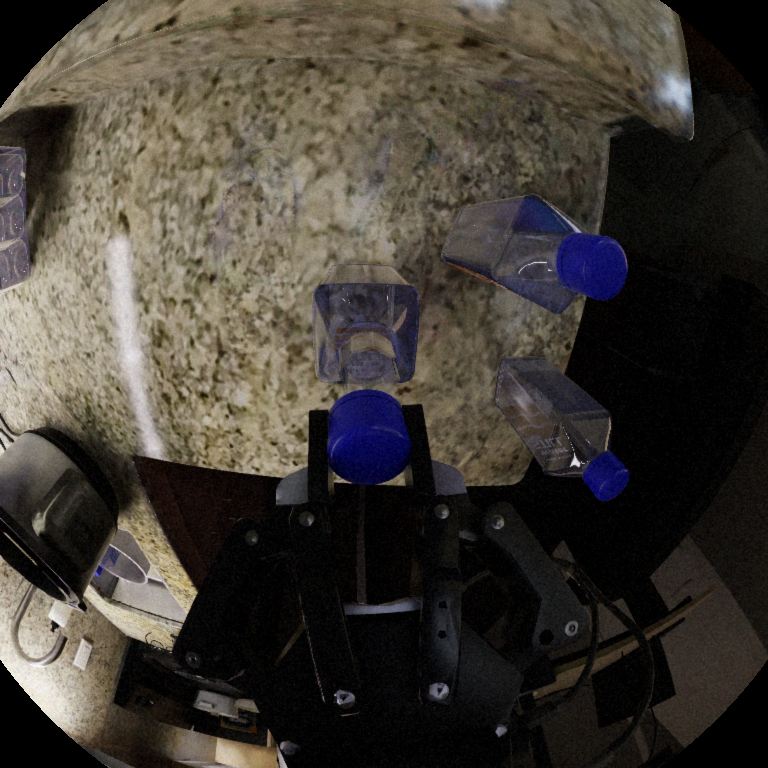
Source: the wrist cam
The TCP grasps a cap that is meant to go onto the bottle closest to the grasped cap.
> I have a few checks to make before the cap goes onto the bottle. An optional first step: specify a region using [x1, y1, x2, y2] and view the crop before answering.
[230, 290, 440, 500]
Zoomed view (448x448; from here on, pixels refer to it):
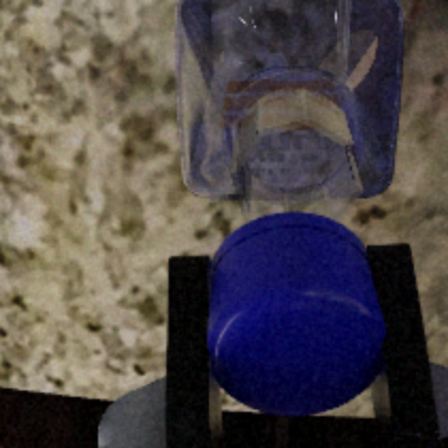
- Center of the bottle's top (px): (297, 181)
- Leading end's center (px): (290, 281)
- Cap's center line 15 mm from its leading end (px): (295, 334)
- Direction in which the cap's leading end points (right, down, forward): [-0.10, -0.53, 0.84]
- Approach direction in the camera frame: [-0.08, -0.44, 0.89]
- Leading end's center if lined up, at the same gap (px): (299, 205)
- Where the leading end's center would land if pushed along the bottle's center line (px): (289, 253)
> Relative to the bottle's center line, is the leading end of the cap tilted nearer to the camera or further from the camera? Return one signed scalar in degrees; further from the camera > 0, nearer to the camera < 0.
-6
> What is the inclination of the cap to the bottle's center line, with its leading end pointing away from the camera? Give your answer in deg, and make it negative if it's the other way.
-6
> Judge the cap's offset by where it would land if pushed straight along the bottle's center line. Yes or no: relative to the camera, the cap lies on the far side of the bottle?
Yes
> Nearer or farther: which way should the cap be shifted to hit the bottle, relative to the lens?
Nearer
